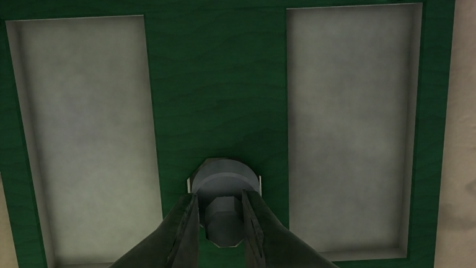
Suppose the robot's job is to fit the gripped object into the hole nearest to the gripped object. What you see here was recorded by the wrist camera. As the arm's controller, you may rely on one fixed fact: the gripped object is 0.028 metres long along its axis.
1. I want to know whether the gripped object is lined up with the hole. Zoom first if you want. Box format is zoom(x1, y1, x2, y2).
zoom(140, 100, 280, 240)
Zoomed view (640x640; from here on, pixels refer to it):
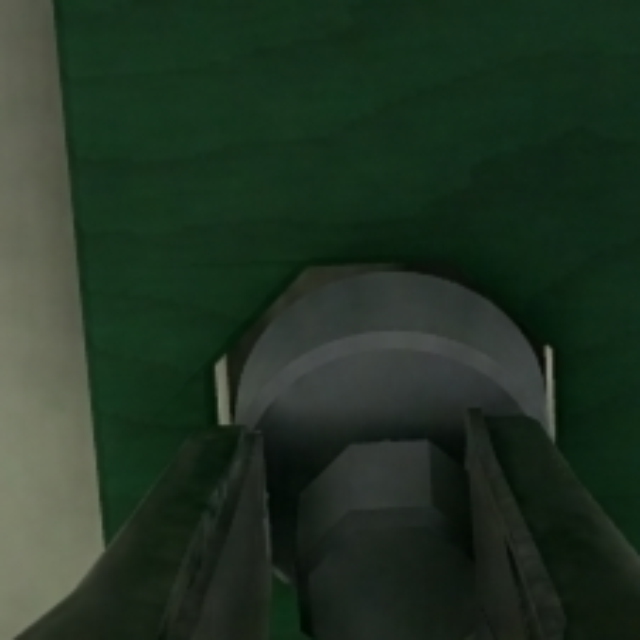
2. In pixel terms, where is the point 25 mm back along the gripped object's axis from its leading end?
(395, 575)
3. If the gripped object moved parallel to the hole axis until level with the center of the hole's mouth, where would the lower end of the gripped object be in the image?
(392, 393)
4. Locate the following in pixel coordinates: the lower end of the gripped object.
(391, 405)
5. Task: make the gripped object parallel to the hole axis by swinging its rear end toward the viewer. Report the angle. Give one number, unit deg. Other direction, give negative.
8
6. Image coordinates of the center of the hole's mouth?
(386, 427)
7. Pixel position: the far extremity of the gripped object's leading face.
(388, 537)
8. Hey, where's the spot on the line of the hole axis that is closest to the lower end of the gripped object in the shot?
(386, 440)
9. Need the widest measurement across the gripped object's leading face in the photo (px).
307 px
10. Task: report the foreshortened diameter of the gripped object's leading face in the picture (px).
269 px
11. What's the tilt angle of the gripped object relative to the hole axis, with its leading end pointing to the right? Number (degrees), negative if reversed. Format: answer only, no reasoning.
-1
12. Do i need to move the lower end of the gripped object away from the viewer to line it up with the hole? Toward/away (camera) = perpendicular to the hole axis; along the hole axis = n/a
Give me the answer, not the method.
yes
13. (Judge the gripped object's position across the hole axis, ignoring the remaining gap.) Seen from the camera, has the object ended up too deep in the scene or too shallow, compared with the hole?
Too shallow
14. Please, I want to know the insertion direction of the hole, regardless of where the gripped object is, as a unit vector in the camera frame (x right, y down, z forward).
[-0.02, -0.24, 0.97]
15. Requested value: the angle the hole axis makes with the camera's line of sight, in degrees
22°
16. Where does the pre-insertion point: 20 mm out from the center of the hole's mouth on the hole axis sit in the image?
(384, 527)
